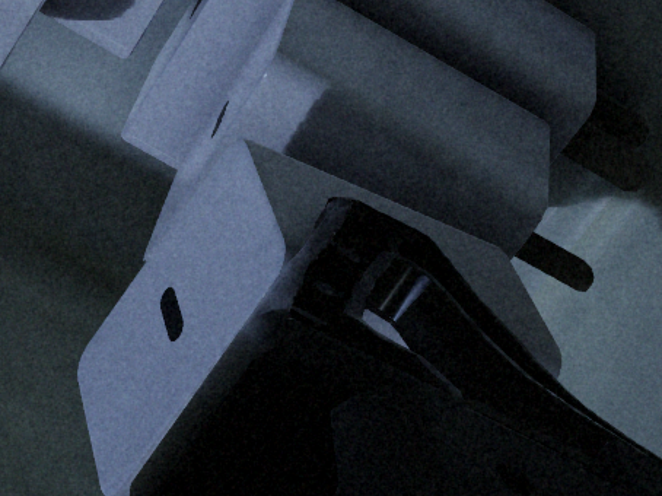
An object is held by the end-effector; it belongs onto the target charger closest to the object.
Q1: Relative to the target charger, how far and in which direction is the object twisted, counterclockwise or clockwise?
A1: It's twisted 5° clockwise.

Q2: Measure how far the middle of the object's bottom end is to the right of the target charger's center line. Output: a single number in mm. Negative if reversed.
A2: -4

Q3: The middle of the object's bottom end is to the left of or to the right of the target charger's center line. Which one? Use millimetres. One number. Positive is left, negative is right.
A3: 4

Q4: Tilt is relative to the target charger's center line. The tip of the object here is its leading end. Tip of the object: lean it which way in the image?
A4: Right

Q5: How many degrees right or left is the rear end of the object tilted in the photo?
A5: 22° right.
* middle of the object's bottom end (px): (292, 299)
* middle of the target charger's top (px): (340, 243)
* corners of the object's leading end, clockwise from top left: (235, 129), (498, 242), (339, 443), (73, 358)
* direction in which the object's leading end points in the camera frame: [-0.32, -0.56, 0.76]
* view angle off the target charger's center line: 35°
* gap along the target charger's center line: 14 mm
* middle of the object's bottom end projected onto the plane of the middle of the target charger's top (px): (307, 238)
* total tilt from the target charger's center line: 22°
